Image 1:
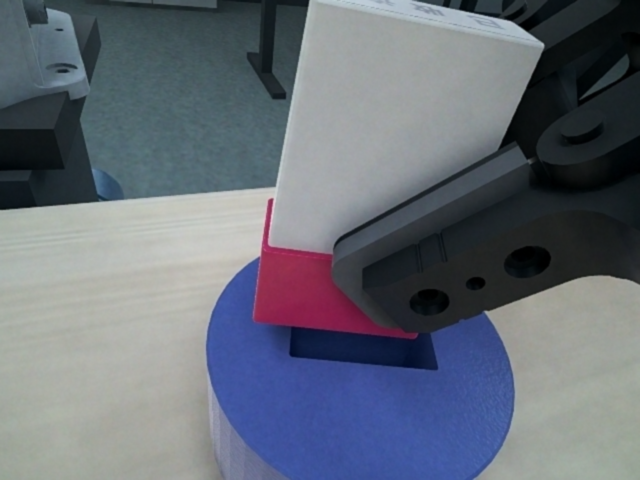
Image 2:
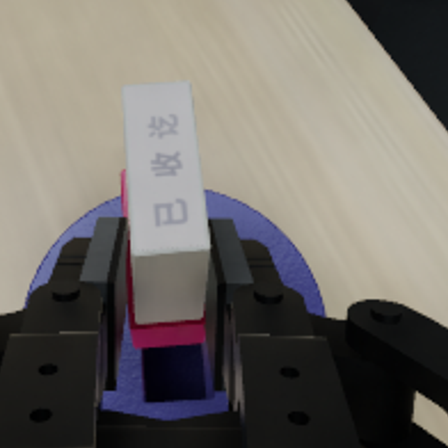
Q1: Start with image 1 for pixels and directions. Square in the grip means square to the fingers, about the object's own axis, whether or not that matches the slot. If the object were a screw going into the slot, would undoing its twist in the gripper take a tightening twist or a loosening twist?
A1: It would take a tightening twist of 5 degrees.
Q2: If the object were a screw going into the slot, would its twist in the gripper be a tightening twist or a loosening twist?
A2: It would be a loosening twist of 5 degrees.
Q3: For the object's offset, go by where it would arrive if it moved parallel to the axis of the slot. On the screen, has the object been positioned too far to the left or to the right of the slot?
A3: It has been positioned too far to the left.
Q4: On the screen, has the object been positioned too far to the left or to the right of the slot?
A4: It has been positioned too far to the left.
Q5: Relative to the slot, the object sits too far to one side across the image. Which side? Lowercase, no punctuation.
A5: left
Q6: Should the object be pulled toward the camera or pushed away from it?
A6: pushed
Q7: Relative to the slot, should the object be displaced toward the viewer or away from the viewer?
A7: Away from the viewer
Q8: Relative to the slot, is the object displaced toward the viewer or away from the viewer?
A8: Toward the viewer
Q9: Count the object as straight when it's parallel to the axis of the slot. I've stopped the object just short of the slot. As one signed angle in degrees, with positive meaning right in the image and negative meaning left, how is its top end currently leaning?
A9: 2°
